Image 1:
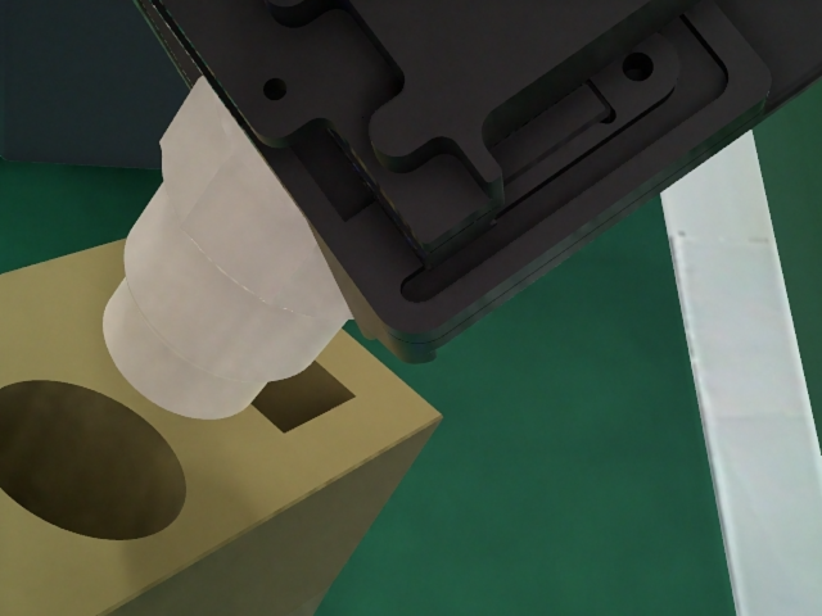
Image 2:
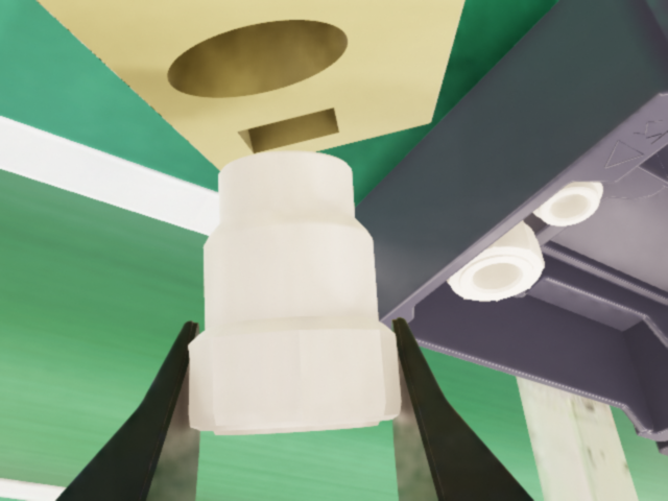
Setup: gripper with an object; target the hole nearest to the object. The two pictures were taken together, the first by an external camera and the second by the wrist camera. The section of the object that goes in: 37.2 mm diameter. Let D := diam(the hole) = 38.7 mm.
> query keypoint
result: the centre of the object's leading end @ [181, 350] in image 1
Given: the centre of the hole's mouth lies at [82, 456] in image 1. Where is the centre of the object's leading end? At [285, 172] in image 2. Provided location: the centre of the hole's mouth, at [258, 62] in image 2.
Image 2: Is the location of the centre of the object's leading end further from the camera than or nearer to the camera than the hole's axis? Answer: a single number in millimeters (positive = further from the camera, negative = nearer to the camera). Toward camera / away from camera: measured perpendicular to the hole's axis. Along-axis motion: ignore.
12.8
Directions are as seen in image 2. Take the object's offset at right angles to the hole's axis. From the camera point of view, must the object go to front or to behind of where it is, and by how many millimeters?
To front, 12.8 mm
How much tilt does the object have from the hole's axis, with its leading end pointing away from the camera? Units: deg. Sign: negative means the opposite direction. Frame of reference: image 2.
6
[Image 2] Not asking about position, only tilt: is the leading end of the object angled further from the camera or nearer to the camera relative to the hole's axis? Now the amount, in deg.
Further, 6 degrees
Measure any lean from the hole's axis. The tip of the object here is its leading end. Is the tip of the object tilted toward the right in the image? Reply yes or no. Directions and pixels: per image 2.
yes
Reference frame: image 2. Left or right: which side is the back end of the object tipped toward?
Left
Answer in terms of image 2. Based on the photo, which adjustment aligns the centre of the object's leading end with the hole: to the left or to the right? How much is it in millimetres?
Left, 0.1 mm
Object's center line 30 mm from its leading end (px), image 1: [264, 240]
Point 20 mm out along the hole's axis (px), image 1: [128, 371]
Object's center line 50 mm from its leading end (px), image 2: [295, 398]
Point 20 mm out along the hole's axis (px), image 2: [280, 153]
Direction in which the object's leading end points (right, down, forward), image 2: [-0.06, -0.98, 0.21]
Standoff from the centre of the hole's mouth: 21.5 mm
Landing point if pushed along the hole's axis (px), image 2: [264, 82]
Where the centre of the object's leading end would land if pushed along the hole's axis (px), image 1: [132, 438]
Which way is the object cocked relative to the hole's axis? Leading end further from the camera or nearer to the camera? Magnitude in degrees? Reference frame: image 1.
Further, 10 degrees
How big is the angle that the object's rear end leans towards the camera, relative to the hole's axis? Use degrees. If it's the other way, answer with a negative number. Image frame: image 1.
10
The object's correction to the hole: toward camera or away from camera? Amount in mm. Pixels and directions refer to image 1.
Toward camera, 11.2 mm.
